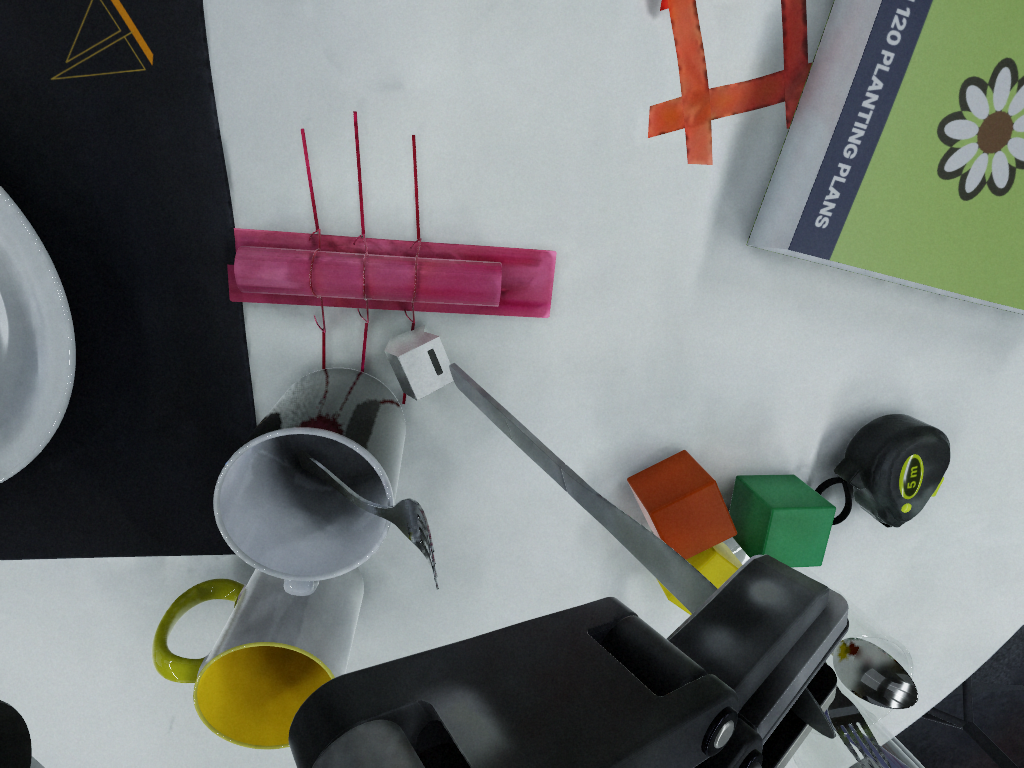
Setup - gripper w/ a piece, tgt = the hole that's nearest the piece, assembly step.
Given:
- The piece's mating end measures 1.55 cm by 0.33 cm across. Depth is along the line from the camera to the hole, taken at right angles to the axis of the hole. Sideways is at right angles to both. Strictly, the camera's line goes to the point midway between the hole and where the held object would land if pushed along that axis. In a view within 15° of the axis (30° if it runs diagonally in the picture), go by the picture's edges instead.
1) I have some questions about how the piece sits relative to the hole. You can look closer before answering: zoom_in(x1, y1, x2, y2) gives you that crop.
zoom_in(410, 300, 530, 420)
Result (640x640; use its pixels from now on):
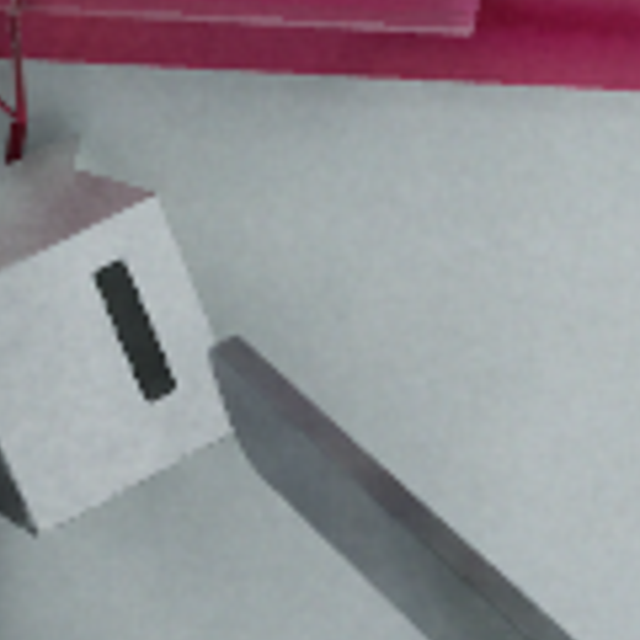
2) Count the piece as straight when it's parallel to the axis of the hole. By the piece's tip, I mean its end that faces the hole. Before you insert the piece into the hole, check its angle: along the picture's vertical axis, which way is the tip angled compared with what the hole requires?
Up
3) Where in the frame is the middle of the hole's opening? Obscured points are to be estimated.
(135, 331)
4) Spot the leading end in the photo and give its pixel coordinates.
(235, 393)
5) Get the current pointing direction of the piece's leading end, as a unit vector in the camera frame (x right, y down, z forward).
[-0.44, -0.34, 0.83]
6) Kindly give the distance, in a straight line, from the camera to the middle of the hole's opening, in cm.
31.4 cm
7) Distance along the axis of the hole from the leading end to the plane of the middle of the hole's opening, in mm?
30.8 mm
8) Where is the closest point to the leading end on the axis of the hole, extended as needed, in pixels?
(251, 379)
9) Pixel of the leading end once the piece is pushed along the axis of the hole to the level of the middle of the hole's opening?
(120, 344)
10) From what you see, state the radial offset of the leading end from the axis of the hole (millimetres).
2.2
